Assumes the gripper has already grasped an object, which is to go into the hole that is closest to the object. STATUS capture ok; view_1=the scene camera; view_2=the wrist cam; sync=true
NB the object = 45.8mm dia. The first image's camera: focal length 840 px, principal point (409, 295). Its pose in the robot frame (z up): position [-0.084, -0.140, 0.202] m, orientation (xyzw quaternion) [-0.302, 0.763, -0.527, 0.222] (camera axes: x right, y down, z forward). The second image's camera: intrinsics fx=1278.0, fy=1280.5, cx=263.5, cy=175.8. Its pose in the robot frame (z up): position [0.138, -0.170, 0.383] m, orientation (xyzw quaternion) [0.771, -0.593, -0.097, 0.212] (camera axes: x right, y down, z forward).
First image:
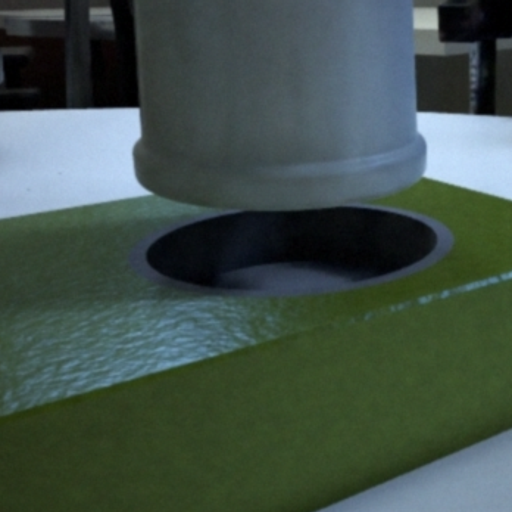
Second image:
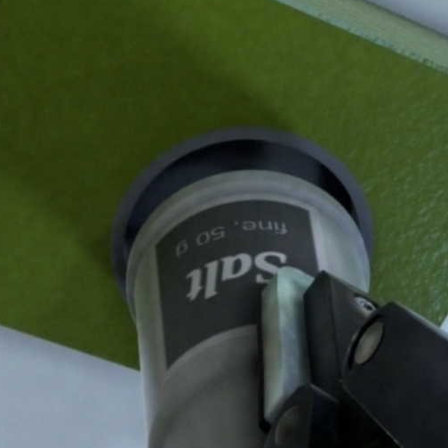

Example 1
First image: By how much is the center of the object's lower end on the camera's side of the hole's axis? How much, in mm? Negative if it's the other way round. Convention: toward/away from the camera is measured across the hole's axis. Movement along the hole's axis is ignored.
0

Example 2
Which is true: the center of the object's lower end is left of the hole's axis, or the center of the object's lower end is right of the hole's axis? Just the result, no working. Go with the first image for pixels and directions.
left

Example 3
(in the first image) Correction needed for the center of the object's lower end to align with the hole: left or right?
right

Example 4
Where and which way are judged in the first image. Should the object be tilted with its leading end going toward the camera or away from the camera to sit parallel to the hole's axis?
toward

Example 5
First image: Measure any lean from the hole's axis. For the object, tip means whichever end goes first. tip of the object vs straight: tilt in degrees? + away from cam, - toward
+2°

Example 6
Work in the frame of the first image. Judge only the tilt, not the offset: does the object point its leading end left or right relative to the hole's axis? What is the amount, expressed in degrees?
1° left

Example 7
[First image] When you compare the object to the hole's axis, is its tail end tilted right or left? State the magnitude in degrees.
1° right
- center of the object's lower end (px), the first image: (284, 172)
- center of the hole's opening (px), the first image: (294, 241)
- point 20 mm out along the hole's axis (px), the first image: (285, 118)
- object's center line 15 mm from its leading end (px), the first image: (279, 76)
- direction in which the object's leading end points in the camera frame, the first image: [-0.01, 0.93, 0.38]
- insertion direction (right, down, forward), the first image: [0.02, 0.94, 0.35]
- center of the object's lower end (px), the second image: (247, 272)
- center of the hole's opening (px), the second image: (242, 247)
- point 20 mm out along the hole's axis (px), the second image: (252, 300)
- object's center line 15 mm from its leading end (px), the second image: (253, 318)
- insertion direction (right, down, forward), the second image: [-0.10, -0.44, 0.89]
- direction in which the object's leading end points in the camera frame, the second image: [-0.09, -0.48, 0.87]
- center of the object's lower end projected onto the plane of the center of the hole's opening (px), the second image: (242, 243)
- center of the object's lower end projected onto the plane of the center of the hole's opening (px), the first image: (289, 240)

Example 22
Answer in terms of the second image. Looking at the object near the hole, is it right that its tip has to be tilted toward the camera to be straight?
No

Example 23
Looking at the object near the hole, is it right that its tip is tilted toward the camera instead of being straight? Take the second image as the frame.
Yes
